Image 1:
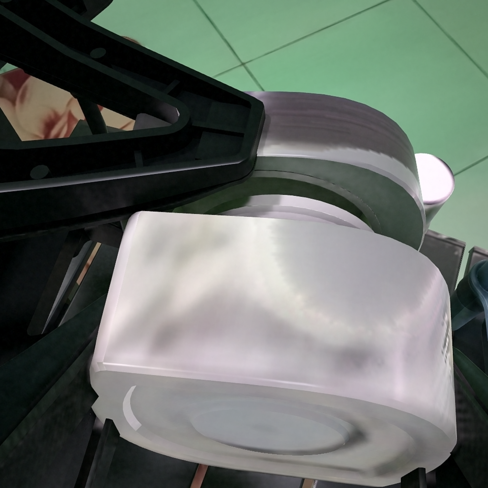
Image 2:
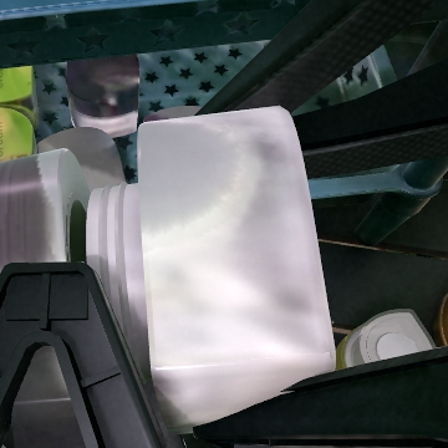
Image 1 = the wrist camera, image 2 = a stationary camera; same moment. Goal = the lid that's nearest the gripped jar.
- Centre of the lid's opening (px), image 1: (268, 243)
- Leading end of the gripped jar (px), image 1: (283, 256)
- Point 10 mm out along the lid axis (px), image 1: (265, 291)
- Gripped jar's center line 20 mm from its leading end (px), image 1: (272, 359)
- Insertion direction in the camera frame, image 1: [0.07, -0.84, 0.54]
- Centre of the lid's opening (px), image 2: (94, 301)
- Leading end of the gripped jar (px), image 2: (106, 285)
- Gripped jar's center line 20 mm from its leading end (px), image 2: (218, 274)
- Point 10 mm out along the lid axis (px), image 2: (148, 294)
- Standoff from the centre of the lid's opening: 2.6 mm
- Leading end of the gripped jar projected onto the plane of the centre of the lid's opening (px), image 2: (92, 287)
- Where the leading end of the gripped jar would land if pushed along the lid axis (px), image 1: (284, 244)
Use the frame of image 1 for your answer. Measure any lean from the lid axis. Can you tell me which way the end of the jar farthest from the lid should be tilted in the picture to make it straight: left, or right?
Right
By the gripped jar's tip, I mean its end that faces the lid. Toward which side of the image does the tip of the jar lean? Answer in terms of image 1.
Right
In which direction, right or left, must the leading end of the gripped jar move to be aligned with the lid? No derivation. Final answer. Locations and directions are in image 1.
Left
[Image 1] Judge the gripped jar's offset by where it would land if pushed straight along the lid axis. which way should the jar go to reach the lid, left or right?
left
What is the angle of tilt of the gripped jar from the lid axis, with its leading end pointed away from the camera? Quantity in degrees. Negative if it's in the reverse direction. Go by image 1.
1
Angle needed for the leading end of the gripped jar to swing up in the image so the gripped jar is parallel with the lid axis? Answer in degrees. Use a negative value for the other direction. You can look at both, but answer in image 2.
-3
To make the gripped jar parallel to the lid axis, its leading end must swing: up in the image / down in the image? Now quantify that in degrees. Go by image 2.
3° down
